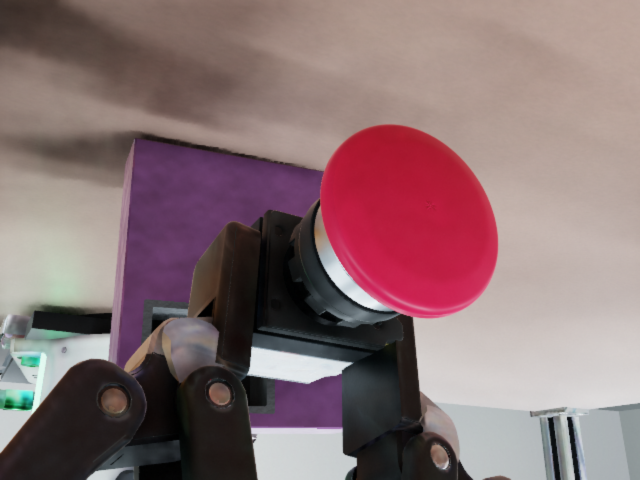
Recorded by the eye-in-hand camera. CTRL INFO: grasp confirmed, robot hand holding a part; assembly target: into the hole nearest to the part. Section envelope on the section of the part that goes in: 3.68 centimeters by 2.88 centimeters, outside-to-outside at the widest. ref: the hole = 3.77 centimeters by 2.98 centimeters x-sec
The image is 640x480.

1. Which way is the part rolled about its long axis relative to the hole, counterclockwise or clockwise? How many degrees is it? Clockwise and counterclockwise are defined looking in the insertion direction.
5 deg clockwise
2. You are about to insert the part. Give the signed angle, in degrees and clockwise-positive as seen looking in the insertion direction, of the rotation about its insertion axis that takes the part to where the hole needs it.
-5°
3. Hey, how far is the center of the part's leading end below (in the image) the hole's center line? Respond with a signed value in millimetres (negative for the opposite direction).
-3.4
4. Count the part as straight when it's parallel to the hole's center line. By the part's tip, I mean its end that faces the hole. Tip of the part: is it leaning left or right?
Left.
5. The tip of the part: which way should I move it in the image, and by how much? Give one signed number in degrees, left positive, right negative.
-4°
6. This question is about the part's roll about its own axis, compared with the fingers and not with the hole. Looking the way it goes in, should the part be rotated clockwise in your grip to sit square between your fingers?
Yes
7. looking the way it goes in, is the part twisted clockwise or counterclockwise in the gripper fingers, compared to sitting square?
counterclockwise
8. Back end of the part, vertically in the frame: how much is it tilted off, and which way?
4°, up
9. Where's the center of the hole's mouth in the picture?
(210, 357)
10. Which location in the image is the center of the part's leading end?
(256, 326)
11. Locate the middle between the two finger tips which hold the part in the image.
(305, 280)
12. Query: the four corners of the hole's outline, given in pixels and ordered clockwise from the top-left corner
(153, 306), (266, 315), (266, 406), (146, 404)
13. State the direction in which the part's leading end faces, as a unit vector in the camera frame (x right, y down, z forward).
[-0.48, 0.38, 0.79]
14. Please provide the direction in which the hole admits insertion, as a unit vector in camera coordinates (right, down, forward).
[-0.41, 0.34, 0.85]
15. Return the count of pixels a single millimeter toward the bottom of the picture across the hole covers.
3.2
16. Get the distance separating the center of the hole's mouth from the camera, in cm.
21.0 cm
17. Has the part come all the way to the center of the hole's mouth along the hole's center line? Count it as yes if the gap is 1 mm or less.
No
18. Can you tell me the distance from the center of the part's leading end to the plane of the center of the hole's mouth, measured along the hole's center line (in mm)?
30.6
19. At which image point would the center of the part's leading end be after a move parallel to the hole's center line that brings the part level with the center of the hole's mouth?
(225, 347)
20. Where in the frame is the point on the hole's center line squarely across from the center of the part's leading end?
(239, 337)
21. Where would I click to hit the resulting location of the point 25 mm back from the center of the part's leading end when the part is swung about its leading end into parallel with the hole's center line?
(289, 304)
